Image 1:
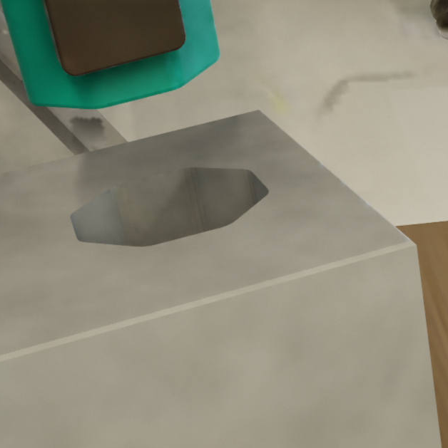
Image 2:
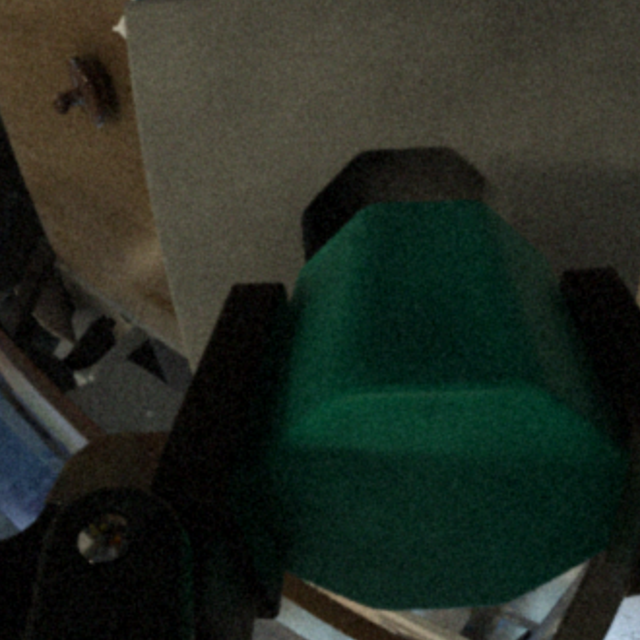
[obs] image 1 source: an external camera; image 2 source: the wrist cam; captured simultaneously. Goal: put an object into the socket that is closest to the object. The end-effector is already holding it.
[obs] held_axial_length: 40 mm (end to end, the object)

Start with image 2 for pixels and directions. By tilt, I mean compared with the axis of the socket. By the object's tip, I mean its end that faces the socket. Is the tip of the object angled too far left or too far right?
Too far right
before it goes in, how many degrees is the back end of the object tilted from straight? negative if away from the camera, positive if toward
+2°
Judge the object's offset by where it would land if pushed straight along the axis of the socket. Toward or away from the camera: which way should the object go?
Away from the camera
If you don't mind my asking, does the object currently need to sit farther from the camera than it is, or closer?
farther
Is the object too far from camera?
No
